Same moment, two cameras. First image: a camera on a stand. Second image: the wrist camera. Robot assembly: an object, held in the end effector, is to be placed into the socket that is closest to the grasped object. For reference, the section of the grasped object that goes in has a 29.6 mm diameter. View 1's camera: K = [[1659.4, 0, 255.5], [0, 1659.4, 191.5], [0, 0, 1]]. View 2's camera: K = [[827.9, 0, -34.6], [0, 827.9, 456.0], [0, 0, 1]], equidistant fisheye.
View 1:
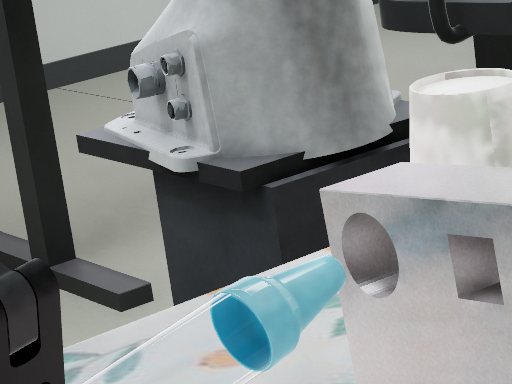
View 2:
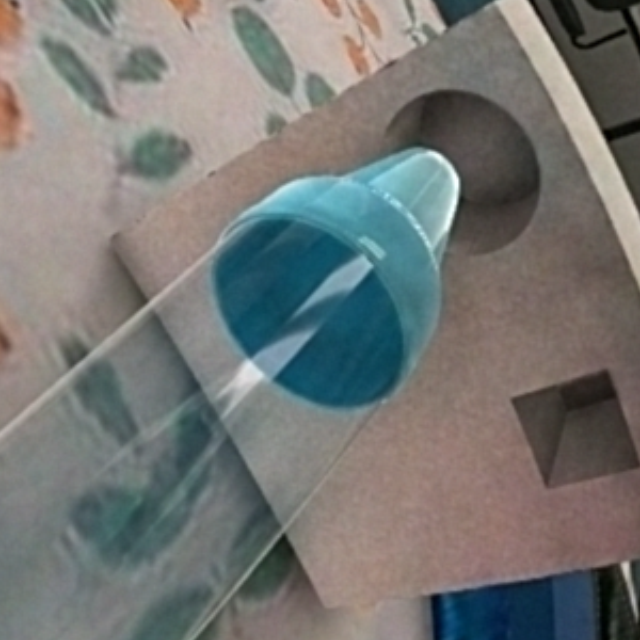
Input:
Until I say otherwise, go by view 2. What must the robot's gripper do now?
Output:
Tilt the object's tail end 4 degrees to the right and 11 degrees toward the top of the picture, pivoting on its leading end. Shift the object 3 mm to the right and 1 mm toward the bottom of the picture. Then push it straight in.
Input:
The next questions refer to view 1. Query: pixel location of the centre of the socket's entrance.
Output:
(369, 255)
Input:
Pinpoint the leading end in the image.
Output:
(334, 269)
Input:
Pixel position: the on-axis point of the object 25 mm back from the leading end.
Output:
(284, 303)
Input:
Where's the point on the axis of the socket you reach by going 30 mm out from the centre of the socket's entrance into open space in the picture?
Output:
(302, 280)
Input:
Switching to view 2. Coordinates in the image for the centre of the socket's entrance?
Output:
(458, 174)
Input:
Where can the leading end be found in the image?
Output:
(427, 180)
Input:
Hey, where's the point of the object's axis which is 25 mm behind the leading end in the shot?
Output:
(369, 246)
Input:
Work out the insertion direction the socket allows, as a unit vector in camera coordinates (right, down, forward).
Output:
[0.67, -0.52, 0.53]
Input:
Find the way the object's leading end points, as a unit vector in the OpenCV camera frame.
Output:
[0.71, -0.61, 0.36]
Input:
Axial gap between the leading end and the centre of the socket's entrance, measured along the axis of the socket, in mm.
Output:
13 mm
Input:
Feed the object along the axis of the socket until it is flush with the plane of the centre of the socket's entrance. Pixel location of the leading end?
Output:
(443, 161)
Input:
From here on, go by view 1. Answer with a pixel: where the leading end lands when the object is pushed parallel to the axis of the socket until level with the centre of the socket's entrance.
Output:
(364, 258)
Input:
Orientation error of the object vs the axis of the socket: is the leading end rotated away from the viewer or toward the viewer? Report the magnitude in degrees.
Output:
Away, 1 degree
